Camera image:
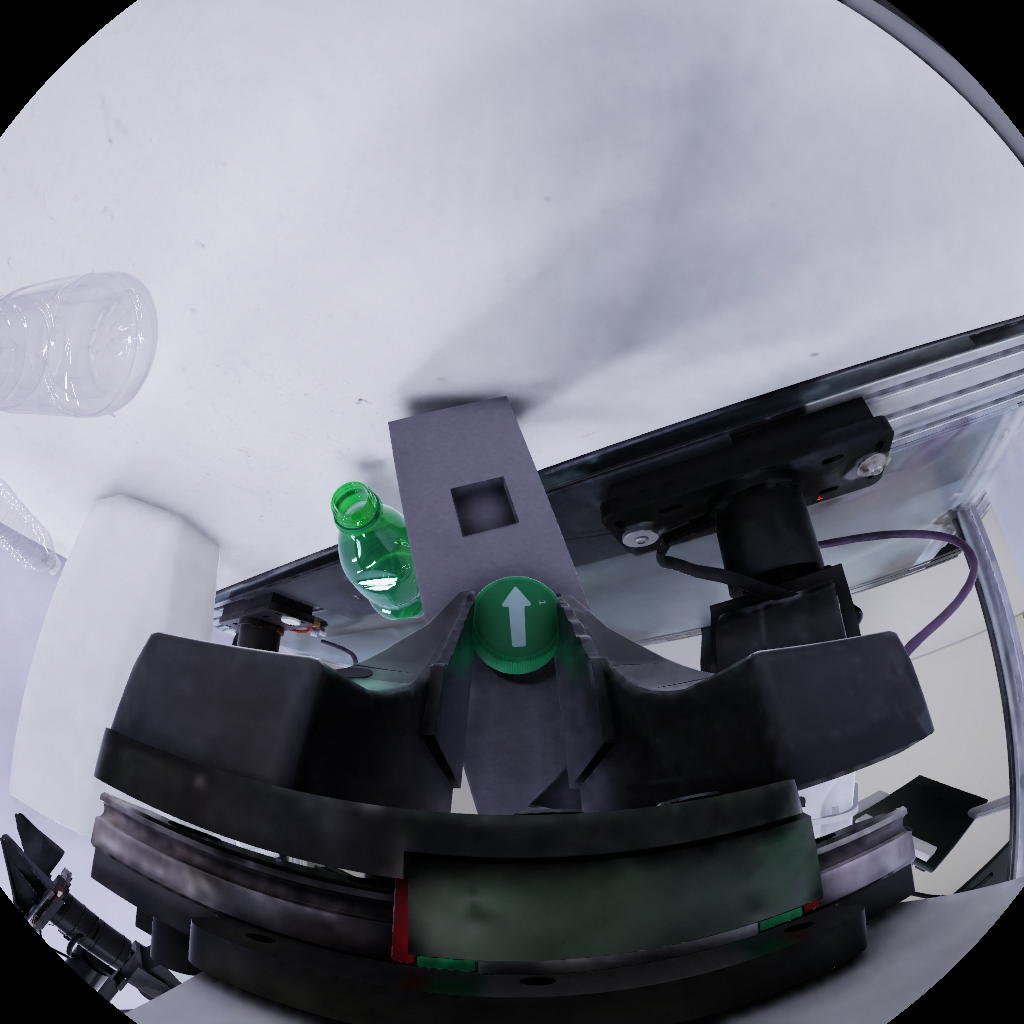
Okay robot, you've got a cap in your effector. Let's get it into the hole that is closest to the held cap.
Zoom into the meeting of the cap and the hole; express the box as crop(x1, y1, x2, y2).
crop(370, 510, 580, 720)
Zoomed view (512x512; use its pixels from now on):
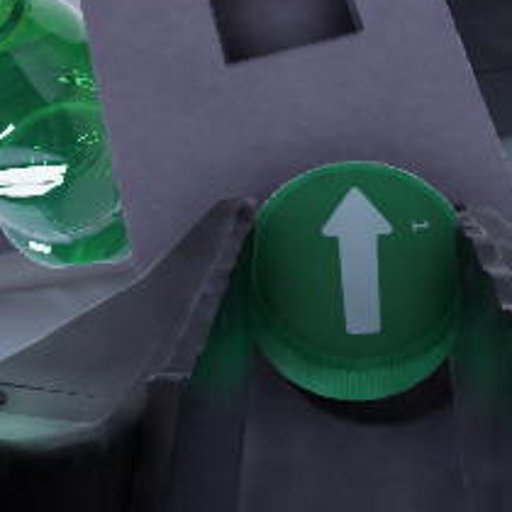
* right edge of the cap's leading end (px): (465, 295)

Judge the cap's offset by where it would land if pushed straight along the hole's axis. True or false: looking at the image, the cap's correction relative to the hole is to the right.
True
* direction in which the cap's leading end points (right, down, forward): [-0.02, 0.59, 0.81]

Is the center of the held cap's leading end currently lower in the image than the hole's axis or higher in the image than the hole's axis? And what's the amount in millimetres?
lower, 1.2 mm

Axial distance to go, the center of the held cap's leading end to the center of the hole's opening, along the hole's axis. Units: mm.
Unclear from nearly end-on: about 5 to 22 mm. A side view would help.
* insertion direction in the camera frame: [-0.01, 0.50, 0.87]
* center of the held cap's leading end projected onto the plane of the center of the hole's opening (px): (353, 322)
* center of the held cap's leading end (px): (355, 295)

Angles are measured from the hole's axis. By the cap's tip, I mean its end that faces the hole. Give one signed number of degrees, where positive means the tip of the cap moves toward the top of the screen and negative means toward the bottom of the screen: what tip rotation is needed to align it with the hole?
6.5

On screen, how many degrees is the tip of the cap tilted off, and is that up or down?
6.5°, down
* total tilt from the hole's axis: 6.5 degrees
